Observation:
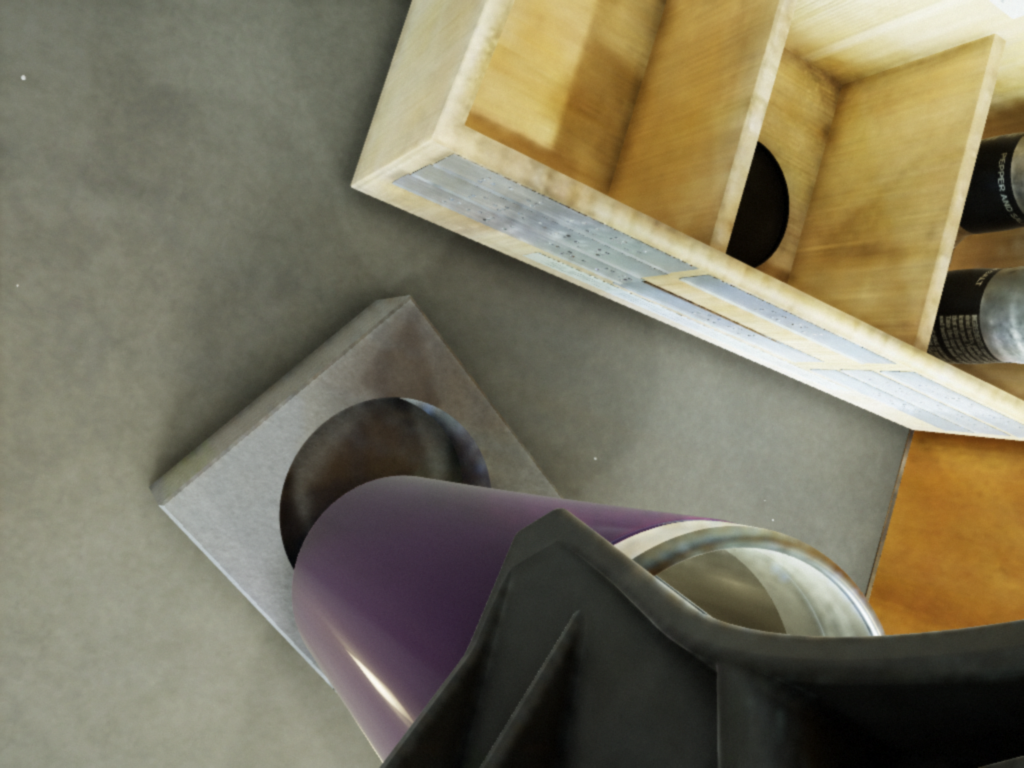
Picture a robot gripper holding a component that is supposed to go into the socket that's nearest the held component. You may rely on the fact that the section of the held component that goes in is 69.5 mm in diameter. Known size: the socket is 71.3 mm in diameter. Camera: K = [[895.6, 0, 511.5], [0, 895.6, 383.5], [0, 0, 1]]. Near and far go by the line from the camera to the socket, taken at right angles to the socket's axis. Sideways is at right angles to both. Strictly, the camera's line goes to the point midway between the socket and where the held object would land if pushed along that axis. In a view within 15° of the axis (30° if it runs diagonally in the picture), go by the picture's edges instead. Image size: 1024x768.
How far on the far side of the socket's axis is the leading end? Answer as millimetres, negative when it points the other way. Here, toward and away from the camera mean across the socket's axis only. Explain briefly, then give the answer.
Leading end at [396, 580], socket at [391, 507]
Gap along the axis ≈ 5.7 mm
Pushed straight in, it lands at [390, 576]
Its miss has a component of 35.8 px away from the camera
Scale that way ≈ 2.87 px/mm
Offset = 35.8 / 2.87 = 12.5 mm
So: 12.5

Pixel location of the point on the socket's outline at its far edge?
[474, 560]

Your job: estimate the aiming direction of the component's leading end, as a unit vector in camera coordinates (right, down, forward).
[-0.45, -0.02, 0.89]

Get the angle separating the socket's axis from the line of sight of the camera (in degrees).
21 degrees
